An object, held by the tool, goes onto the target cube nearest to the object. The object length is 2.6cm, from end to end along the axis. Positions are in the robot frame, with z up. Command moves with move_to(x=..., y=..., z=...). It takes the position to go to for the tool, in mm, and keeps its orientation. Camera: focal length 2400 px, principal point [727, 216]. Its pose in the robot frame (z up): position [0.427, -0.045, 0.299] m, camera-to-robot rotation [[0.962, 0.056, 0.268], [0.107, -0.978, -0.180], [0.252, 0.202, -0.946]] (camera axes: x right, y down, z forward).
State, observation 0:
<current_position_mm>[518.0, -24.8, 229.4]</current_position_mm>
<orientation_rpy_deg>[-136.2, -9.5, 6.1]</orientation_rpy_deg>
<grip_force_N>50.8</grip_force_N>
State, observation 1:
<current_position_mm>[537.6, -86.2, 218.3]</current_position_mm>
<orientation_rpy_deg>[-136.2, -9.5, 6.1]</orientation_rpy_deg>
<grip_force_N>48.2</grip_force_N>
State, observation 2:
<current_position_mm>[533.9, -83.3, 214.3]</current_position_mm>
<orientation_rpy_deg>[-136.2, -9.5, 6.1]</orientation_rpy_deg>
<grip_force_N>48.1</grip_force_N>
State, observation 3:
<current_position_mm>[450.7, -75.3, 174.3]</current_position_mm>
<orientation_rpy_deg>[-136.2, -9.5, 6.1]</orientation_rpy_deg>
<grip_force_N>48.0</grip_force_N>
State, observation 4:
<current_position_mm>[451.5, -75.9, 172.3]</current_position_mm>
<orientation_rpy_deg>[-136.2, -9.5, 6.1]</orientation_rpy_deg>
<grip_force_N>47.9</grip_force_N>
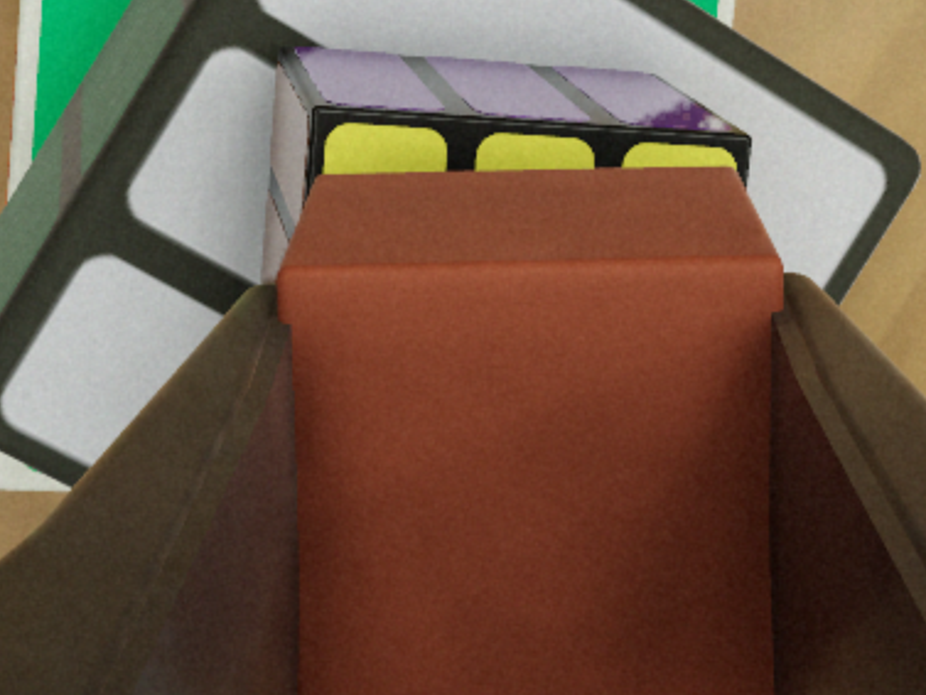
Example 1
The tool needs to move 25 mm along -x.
move_to(x=426.5, y=-75.9, z=172.3)
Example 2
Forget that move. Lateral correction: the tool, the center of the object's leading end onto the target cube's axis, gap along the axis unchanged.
move_to(x=451.9, y=-75.6, z=172.3)
